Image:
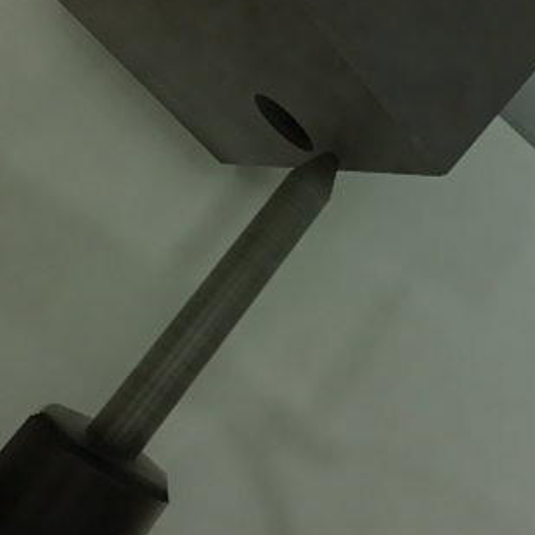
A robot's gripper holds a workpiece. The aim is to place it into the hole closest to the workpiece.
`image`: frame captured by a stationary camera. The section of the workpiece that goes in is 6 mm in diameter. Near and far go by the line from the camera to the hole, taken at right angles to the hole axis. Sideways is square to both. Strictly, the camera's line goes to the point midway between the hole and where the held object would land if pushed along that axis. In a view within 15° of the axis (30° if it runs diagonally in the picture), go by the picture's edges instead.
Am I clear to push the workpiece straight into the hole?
No. Swing the workpiece's back end 5° to the left and 3° further from the camera, pivoting on its leading end. Move the workpiece 7 mm to the left and 7 mm further from the camera. Then slide it straight in.
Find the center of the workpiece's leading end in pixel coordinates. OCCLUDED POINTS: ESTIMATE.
(333, 155)
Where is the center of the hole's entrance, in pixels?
(283, 123)
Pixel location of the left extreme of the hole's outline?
(254, 95)
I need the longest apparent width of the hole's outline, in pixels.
79
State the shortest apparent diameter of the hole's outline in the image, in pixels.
21
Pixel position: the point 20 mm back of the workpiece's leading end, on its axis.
(233, 285)
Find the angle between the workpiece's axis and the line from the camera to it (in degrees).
70
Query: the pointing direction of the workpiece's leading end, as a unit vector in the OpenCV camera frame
[0.54, -0.77, 0.35]
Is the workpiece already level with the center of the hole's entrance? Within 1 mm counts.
Yes
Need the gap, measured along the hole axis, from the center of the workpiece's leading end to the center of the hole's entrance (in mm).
0
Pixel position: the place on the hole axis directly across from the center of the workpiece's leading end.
(281, 125)
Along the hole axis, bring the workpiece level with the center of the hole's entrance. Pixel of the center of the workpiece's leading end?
(335, 152)
